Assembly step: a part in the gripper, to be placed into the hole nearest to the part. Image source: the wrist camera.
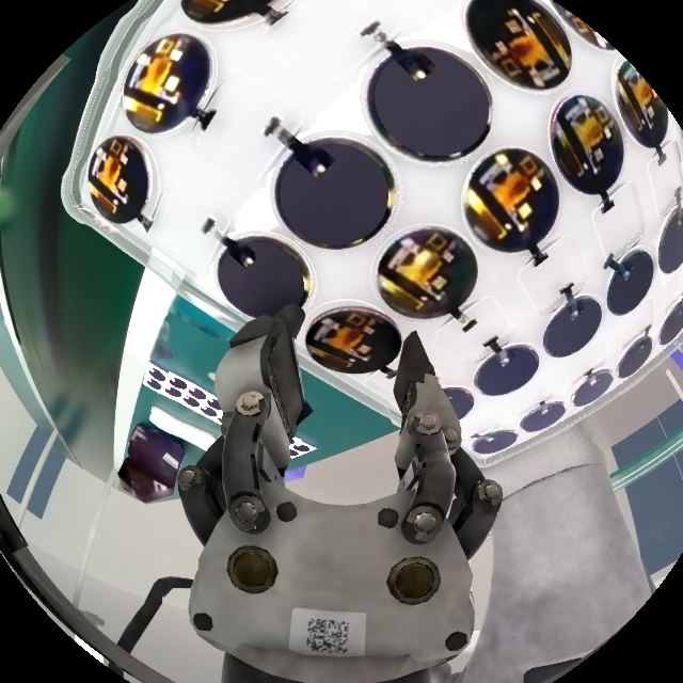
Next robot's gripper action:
Tilt the part's rear end 6° nearer to the camera, pivoting on its leading end. Shift the part 3 mm to the left and 6 mm further from the camera. Then guide it straight in.
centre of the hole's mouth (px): (347, 341)
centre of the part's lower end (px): (353, 341)
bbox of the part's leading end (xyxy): [305, 304, 401, 369]
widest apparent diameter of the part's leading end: 96 px
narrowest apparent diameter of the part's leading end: 65 px
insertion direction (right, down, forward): [0.07, -0.67, 0.74]
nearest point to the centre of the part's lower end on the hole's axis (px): (347, 350)
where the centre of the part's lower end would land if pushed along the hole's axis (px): (354, 332)
